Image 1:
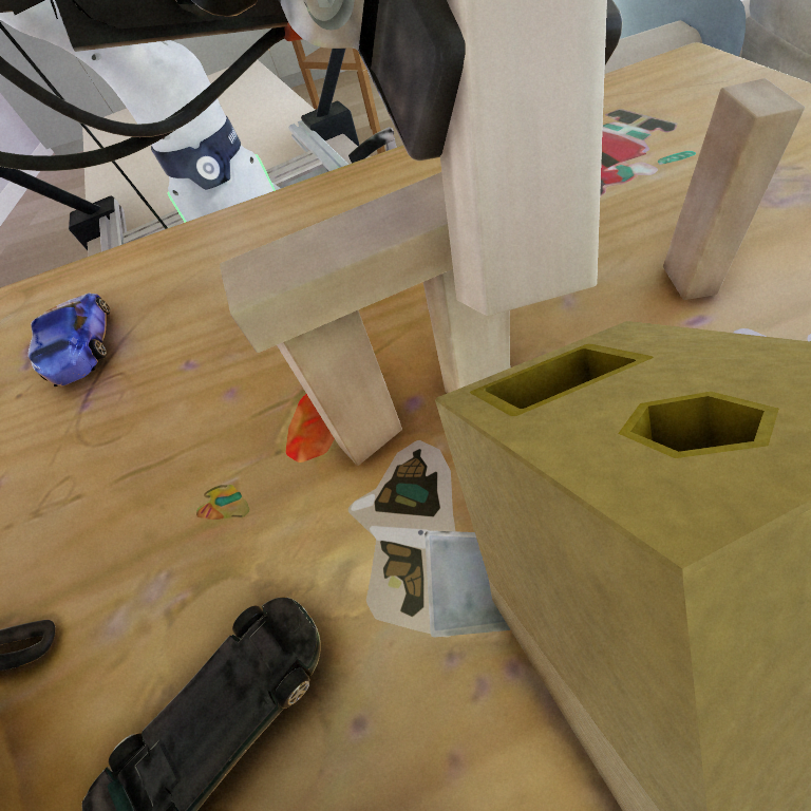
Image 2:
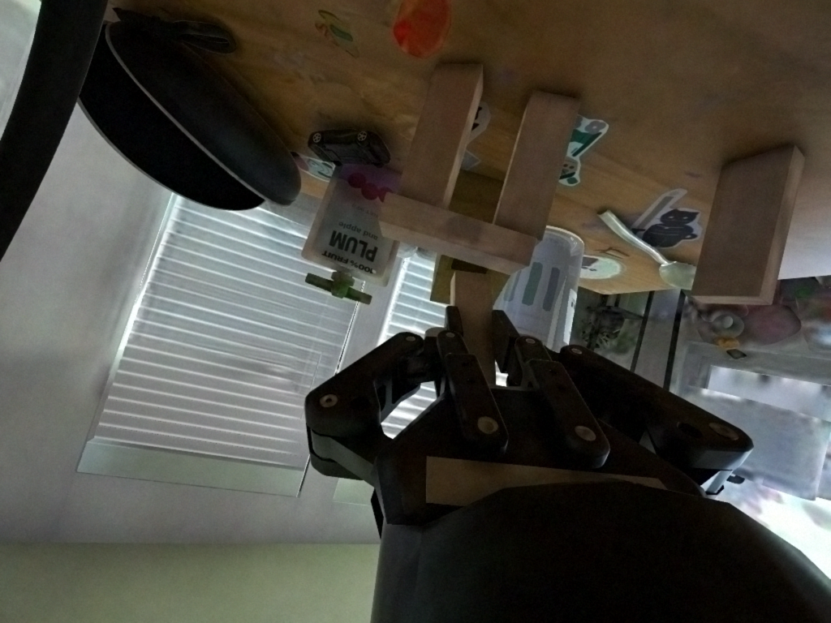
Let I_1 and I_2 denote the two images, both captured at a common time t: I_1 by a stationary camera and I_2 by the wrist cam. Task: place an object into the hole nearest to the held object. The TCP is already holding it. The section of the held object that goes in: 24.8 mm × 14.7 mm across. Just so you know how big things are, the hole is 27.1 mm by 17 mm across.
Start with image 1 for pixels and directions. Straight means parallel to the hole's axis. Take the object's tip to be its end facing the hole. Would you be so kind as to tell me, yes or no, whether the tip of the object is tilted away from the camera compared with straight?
Yes

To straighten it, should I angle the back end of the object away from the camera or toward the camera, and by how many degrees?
Away from the camera, 6.2 degrees

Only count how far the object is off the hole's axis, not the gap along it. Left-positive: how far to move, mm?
-3.0 mm

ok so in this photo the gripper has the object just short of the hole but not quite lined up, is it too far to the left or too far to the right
too far to the left

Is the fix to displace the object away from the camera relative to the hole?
No

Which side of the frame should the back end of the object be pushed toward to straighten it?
Left
